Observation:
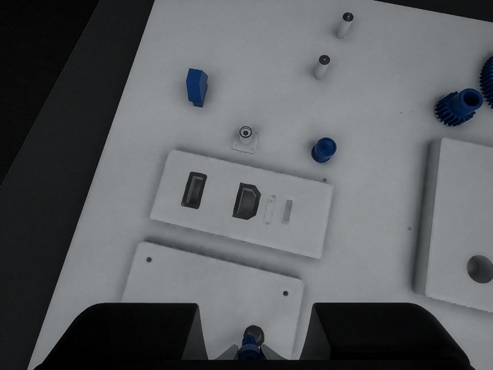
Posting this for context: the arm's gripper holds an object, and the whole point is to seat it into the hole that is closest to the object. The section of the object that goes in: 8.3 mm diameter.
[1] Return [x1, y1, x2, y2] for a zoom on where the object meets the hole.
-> [190, 270, 290, 370]
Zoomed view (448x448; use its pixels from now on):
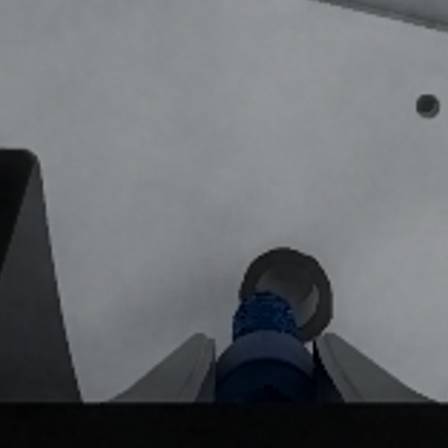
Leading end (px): (264, 324)
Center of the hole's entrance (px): (286, 298)
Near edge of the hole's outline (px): (285, 263)
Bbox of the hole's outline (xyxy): [254, 263, 318, 333]
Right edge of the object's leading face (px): (296, 323)
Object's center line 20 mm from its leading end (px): (266, 389)
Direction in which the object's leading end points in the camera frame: [0.00, 0.19, 0.98]
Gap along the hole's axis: 10 mm
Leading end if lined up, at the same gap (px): (287, 324)
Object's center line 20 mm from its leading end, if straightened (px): (264, 387)
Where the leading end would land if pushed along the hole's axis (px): (264, 298)
